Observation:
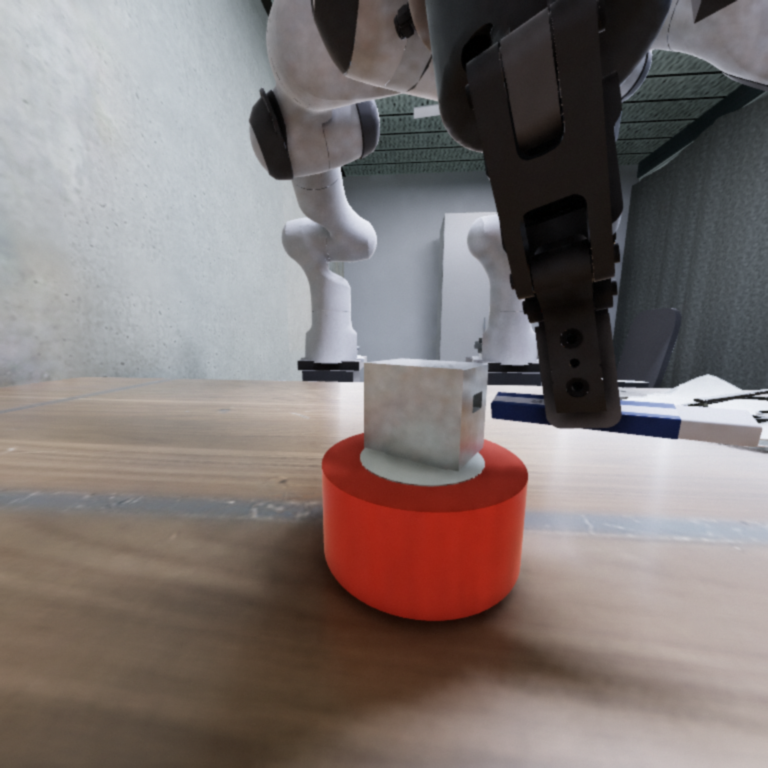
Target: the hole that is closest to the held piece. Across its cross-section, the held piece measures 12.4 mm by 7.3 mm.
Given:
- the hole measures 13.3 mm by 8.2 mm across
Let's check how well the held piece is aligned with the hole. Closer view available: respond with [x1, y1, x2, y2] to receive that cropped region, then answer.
[440, 340, 560, 460]
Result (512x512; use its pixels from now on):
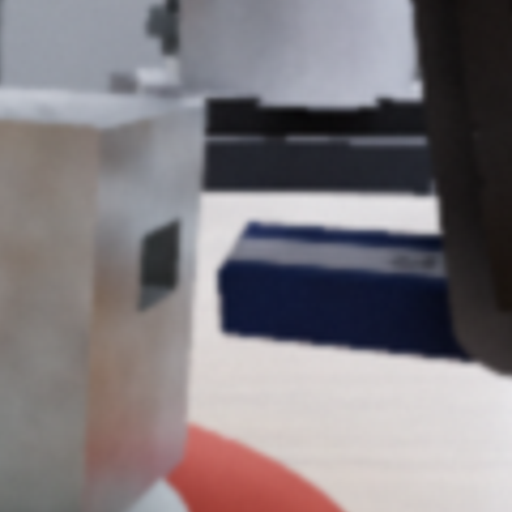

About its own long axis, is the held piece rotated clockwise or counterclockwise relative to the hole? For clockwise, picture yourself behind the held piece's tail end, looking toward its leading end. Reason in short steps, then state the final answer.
Across its leading end, its midline runs from (231, 243) to (234, 308)
Matched to the hole, that would run from (234, 241) to (232, 311)
So it's rolled about 15° counterclockwise
Answer: counterclockwise

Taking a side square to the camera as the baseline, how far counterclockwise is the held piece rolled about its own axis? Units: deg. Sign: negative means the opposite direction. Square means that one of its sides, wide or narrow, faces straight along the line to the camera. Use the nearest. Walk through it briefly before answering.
Across its leading end, its midline runs from (231, 243) to (234, 308)
Square to the camera, that would run from (235, 240) to (230, 312)
So it's rolled about 27° counterclockwise
Answer: 27

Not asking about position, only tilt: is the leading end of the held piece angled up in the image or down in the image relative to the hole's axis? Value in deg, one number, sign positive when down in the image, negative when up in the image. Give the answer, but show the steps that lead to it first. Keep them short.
Leading end at (233, 276)
10 mm back along its center line: (339, 286)
If it were straight, that would be at (338, 290)
The difference has a component of 4.0 px up in the image
At about 10.3 px/mm, that's 4.0 / 10.3 = 0.4 mm
Its tail end leans asin(0.4 / 10) = 2° that way, so its leading end points down in the image
Answer: 2

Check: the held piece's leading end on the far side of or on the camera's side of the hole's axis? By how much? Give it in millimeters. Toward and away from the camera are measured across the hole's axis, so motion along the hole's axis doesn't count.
camera's side, 1.5 mm

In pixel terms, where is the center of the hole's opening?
(160, 264)

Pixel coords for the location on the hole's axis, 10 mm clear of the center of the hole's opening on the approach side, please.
(258, 276)

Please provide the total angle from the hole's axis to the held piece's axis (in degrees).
2°
